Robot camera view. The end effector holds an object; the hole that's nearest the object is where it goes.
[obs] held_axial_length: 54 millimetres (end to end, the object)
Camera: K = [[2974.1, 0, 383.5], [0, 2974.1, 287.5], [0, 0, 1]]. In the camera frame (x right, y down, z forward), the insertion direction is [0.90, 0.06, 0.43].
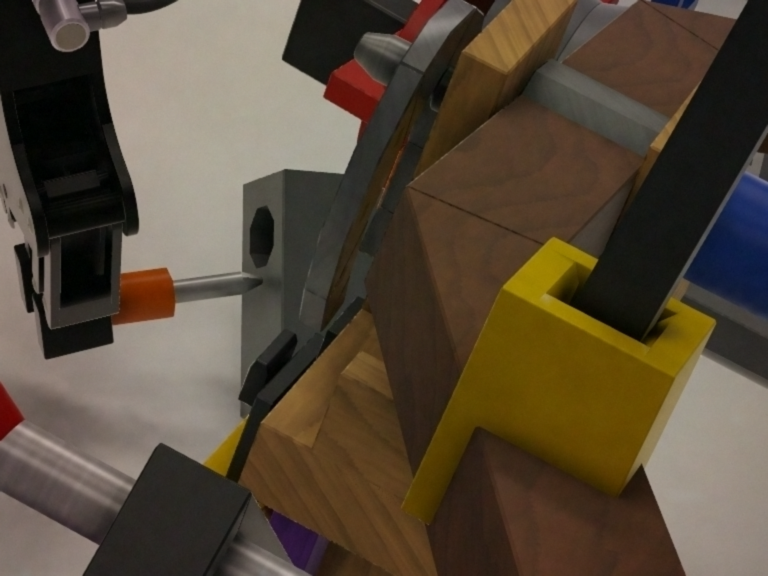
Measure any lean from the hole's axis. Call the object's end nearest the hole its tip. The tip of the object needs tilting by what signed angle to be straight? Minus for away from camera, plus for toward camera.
-5.0°
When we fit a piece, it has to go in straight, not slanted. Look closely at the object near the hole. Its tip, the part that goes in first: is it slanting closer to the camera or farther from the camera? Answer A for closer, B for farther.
A
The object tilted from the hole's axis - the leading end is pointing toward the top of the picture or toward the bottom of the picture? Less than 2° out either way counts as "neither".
Up
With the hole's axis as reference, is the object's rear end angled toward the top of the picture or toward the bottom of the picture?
Down
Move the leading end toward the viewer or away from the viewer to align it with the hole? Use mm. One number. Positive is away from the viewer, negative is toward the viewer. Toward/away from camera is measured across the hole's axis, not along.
4.4
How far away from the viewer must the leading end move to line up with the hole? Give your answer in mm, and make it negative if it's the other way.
4.4
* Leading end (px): (262, 280)
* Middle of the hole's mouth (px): (261, 237)
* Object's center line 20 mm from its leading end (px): (190, 289)
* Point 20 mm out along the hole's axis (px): (191, 231)
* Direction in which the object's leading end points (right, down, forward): [0.93, -0.13, 0.34]
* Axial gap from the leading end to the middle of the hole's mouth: 0.9 mm
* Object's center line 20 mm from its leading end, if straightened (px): (191, 275)
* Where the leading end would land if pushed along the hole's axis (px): (265, 280)
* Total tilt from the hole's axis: 12.1°
